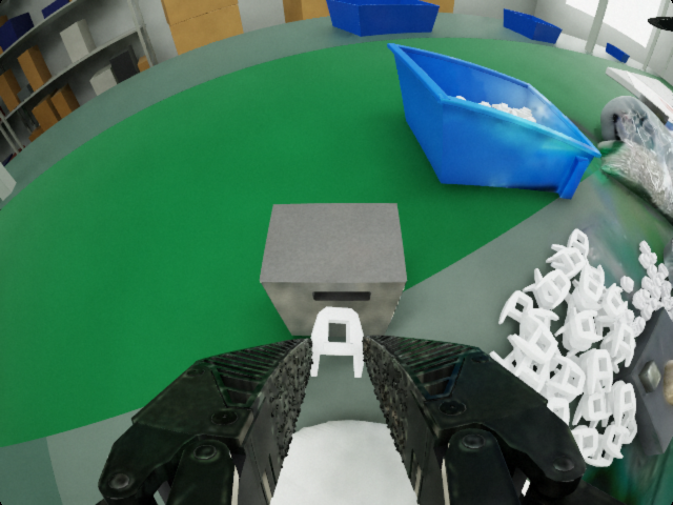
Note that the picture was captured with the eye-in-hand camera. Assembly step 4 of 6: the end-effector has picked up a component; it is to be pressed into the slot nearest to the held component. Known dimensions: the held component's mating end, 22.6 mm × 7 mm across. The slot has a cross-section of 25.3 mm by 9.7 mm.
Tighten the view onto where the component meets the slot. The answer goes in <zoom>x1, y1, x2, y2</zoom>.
<zoom>290, 290, 410, 410</zoom>
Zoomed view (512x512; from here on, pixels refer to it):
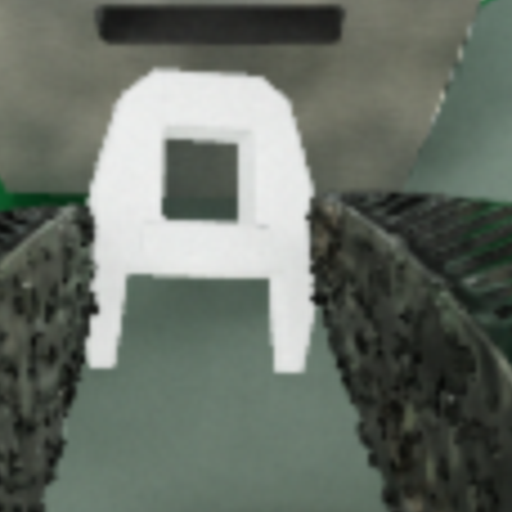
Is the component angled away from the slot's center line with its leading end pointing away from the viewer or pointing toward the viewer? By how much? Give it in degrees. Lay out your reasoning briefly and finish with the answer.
Leading end at [202, 79]
20 mm back along its center line: [200, 272]
If it were straight, that would be at [199, 268]
The difference has a component of 5.5 px away from the viewer
At about 2.2 px/mm, that's 5.5 / 2.2 = 2.5 mm
Its back end leans asin(2.5 / 20) = 7° that way, so its leading end points toward the viewer
Answer: 7° toward
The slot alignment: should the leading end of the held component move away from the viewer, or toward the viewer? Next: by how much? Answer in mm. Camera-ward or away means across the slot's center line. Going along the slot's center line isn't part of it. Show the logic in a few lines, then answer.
Leading end at [202, 79], slot at [219, 25]
Gap along the axis ≈ 4.5 mm
Pushed straight in, it lands at [203, 40]
Its miss has a component of 14.6 px away from the viewer
Scale that way ≈ 3.87 px/mm
Offset = 14.6 / 3.87 = 3.8 mm
Answer: 3.8 mm toward
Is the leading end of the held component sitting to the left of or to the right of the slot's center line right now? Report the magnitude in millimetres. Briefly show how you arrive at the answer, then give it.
Leading end at [202, 79], slot at [219, 25]
Gap along the axis ≈ 4.5 mm
Pushed straight in, it lands at [203, 40]
Its miss has a component of 15.4 px to the left
Scale that way ≈ 9.67 px/mm
Offset = 15.4 / 9.67 = 1.6 mm
Answer: 1.6 mm left
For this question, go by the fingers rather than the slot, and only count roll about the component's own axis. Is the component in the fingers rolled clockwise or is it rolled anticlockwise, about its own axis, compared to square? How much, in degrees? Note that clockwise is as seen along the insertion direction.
14° clockwise
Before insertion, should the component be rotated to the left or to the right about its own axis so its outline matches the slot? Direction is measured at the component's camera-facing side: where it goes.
Left
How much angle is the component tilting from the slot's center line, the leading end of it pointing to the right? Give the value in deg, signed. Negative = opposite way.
0
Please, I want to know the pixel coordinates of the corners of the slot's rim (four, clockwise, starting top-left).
[91, 5], [346, 5], [339, 43], [101, 43]
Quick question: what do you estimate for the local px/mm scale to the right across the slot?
9.8
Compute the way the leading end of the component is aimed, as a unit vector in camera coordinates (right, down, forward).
[0.01, -0.90, 0.43]
